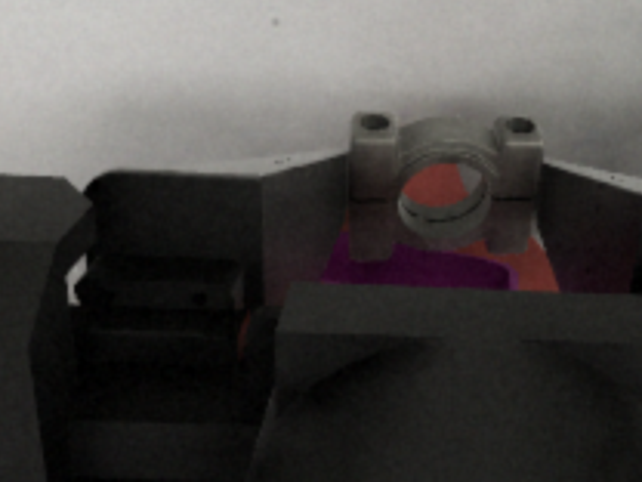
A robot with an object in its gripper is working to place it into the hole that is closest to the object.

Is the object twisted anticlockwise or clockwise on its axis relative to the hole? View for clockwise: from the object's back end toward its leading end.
Anticlockwise
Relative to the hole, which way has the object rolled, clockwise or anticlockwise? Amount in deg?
8° anticlockwise
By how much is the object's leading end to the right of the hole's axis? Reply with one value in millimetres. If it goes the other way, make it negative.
3.2
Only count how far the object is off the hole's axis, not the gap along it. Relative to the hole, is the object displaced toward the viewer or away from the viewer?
Away from the viewer
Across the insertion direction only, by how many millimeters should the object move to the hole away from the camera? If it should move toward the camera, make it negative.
-6.0 mm
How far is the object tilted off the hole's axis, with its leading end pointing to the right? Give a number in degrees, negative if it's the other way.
9
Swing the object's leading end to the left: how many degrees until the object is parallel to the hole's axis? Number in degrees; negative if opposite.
9
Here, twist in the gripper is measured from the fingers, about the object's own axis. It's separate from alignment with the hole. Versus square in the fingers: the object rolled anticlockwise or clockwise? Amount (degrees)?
7° anticlockwise
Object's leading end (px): (436, 245)
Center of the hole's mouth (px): (416, 270)
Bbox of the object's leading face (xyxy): [348, 227, 525, 264]
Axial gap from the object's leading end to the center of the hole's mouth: 5.3 mm
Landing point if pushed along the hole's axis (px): (432, 259)
